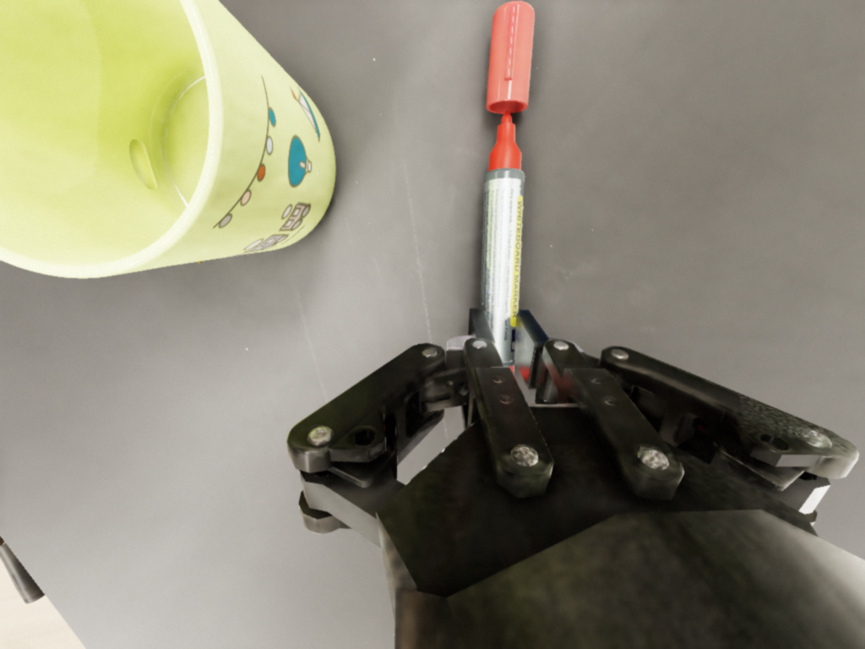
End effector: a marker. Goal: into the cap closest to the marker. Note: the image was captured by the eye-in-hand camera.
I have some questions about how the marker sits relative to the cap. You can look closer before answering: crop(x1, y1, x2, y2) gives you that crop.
crop(460, 70, 570, 180)
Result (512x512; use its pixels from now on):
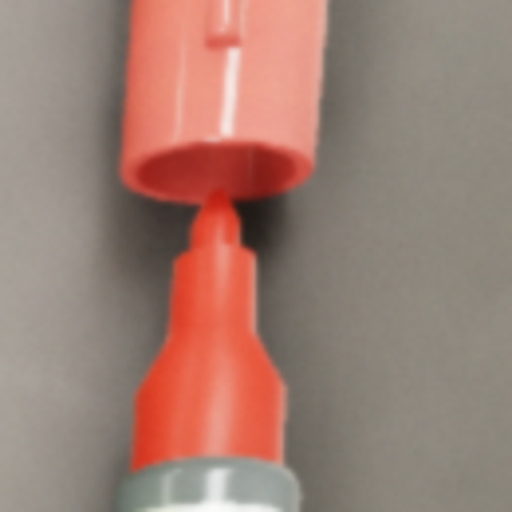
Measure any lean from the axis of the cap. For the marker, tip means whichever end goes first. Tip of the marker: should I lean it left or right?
Right.
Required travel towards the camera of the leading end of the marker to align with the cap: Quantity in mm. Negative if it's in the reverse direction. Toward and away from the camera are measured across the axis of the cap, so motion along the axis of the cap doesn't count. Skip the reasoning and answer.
0
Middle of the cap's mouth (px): [215, 174]
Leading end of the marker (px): [217, 190]
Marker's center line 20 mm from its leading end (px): [208, 414]
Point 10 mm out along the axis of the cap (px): [206, 291]
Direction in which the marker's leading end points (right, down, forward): [0.01, -0.99, -0.14]
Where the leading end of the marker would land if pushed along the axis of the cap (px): [218, 172]
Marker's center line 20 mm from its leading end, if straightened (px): [199, 421]
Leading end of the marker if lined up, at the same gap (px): [214, 192]
